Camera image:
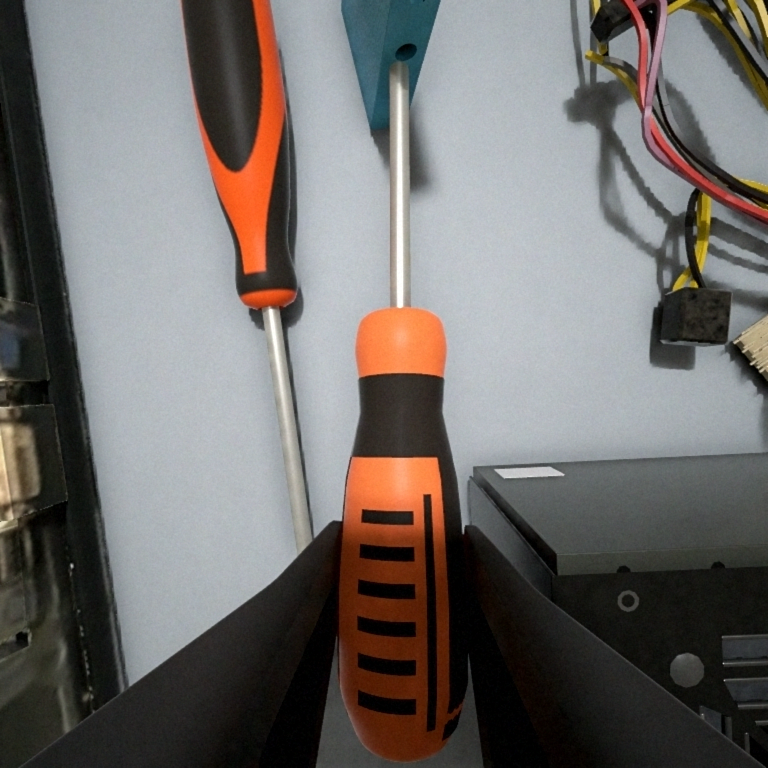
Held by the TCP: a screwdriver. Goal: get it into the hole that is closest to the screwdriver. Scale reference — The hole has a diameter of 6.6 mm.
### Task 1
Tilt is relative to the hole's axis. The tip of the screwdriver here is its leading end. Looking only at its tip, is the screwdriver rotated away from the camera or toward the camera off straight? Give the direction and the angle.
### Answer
Away from the camera, 11°
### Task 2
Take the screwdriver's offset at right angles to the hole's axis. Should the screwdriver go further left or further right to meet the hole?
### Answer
right
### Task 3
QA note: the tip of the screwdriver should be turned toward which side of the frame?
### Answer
Left
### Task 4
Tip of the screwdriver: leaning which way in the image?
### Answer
Right
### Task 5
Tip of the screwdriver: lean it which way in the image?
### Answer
Left
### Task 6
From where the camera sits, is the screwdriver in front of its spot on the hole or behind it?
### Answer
behind
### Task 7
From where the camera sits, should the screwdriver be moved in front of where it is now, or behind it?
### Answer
in front
